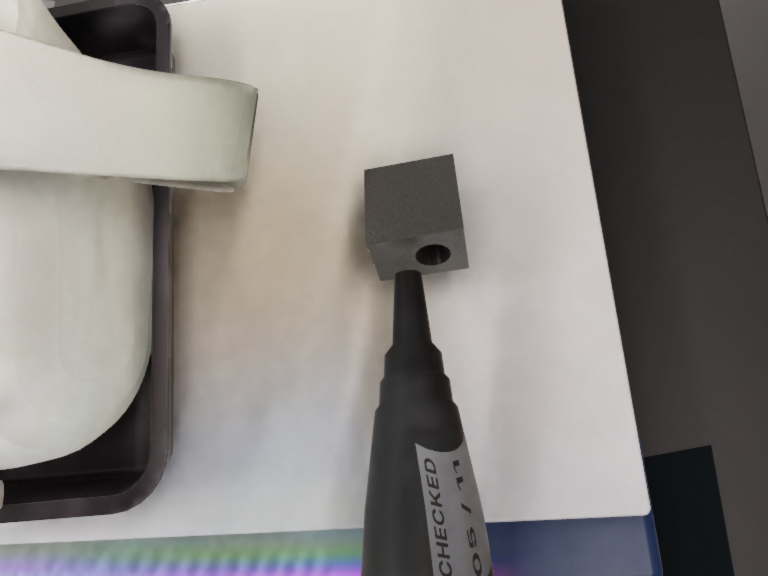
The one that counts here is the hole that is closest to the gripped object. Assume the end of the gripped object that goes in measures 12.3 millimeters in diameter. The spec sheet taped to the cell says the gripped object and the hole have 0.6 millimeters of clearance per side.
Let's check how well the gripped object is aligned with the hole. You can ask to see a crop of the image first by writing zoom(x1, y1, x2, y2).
zoom(310, 200, 490, 380)
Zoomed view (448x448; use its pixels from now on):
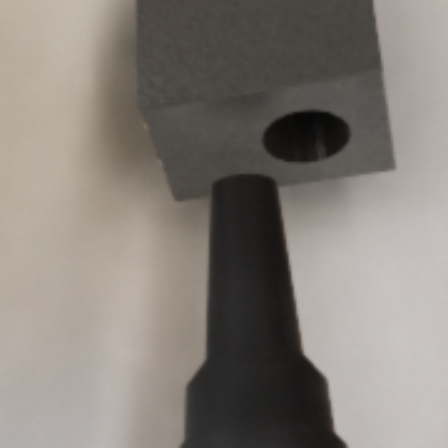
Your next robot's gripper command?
Tilt the gripped object's tail end 13.7° nearer to the camera, pivoting on its leading end. Shift the gripped object 10.0 mm to the right and 3.4 mm further from the camera. Then slide it straight in.
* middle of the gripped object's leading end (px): (243, 186)
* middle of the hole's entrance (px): (306, 137)
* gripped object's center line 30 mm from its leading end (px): (256, 385)
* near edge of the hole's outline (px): (304, 110)
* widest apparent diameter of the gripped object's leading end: 69 px
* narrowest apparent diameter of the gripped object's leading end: 24 px
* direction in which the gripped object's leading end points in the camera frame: [-0.04, -0.94, 0.33]
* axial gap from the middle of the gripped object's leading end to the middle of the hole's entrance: 10.4 mm
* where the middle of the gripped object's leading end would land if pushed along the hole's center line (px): (240, 129)
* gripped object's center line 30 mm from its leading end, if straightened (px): (255, 368)
